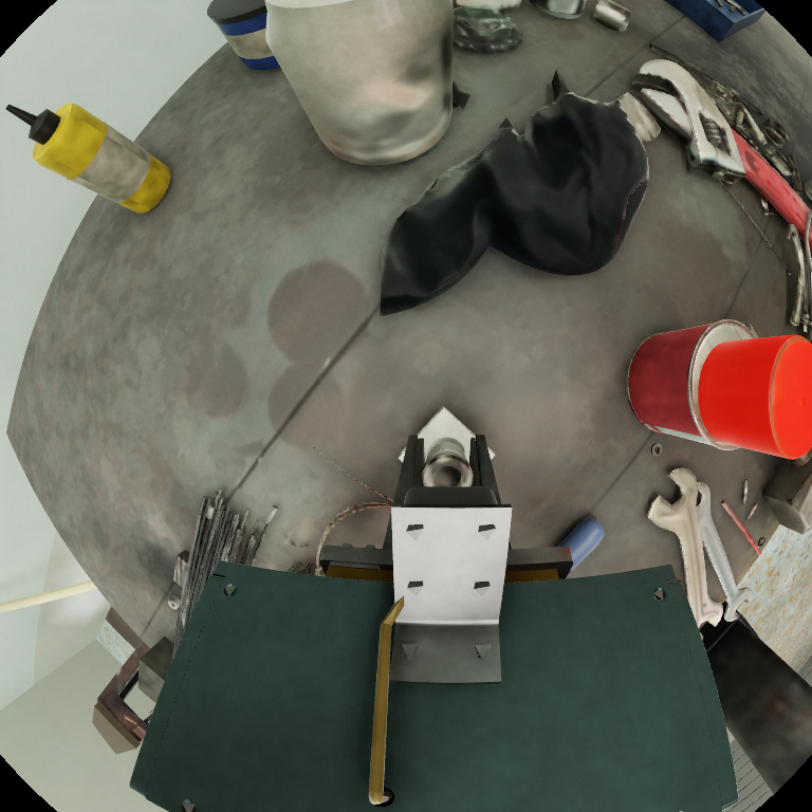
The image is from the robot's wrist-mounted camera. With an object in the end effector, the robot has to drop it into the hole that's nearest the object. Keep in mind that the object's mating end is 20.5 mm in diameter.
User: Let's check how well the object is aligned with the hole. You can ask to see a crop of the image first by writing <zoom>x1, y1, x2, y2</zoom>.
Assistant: <zoom>380, 400, 490, 510</zoom>
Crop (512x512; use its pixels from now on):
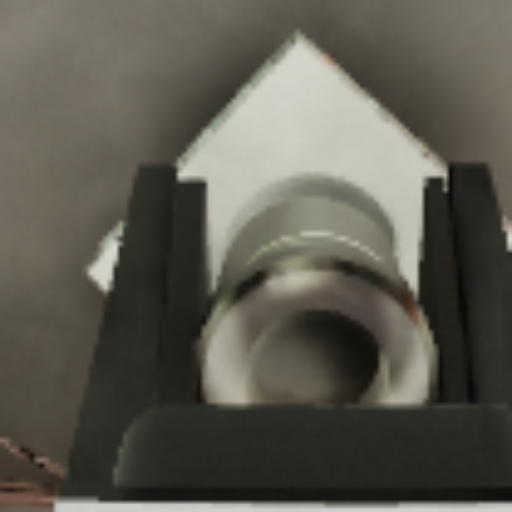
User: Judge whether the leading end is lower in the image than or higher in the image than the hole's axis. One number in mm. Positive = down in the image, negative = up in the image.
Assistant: -3
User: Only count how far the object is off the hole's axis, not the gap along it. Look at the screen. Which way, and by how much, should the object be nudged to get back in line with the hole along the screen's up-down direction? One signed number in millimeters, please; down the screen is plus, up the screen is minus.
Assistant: +3 mm
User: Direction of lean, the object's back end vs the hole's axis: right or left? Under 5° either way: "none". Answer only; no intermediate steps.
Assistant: none
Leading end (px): [310, 286]
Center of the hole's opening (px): [311, 262]
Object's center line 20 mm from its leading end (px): [313, 322]
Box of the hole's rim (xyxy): [221, 174, 400, 348]
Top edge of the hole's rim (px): [312, 173]
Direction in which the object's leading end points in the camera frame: [0.09, -0.03, 1.00]
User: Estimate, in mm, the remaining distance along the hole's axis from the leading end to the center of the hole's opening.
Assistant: Hard to tell when looking along the axis: about 27 to 50 mm. A look from the side would settle it.
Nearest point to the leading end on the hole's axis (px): [314, 315]
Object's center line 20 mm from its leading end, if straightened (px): [312, 328]
